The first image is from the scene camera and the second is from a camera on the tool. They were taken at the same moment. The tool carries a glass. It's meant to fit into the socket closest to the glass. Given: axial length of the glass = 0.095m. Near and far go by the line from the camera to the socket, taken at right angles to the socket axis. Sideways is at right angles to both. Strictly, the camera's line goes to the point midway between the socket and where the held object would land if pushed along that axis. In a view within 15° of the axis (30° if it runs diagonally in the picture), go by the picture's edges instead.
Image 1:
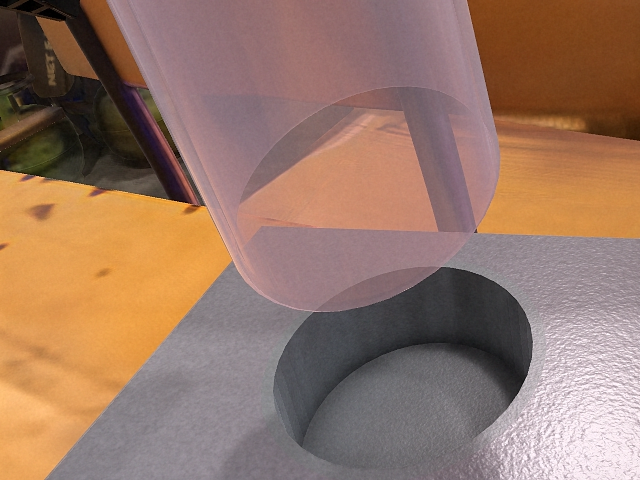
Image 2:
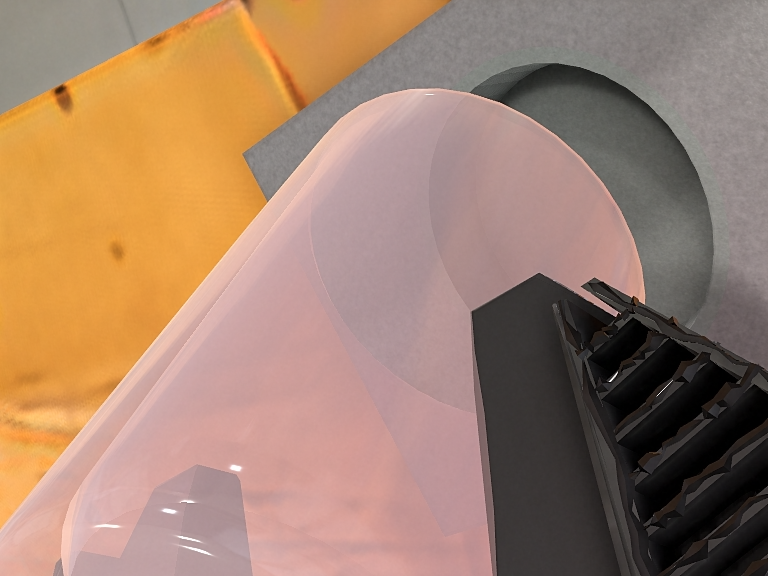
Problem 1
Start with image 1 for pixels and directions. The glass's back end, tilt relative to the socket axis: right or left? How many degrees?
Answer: Left, 4.5°
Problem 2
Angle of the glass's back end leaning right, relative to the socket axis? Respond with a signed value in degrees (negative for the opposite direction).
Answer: -4.5
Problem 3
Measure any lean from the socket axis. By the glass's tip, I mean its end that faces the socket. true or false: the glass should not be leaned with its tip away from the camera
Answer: true
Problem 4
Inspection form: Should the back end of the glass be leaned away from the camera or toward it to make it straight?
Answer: The back end should be leaned 16.1° away from the camera.
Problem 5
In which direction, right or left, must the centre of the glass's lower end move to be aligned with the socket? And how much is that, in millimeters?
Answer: Right, 1.0 mm
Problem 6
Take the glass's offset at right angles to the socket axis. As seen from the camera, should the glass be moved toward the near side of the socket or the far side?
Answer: near
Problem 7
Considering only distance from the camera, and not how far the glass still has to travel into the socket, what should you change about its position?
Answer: Move it closer to the camera
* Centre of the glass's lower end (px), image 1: [360, 185]
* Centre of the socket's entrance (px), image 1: [400, 351]
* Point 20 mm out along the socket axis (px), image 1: [386, 282]
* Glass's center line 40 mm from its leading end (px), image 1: [306, 19]
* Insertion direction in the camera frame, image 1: [0.22, 0.84, 0.50]
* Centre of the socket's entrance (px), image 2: [560, 225]
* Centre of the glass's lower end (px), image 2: [465, 268]
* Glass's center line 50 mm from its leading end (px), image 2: [380, 450]
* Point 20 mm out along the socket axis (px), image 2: [528, 245]
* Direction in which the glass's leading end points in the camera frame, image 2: [0.29, -0.47, 0.83]
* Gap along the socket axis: 43.1 mm
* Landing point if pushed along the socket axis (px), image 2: [547, 221]
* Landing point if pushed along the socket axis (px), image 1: [394, 344]
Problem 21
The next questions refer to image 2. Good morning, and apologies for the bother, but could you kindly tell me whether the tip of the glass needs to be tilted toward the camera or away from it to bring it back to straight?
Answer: Toward
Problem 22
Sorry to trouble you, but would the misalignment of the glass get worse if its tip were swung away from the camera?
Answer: Yes
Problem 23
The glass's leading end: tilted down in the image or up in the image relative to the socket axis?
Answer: Up
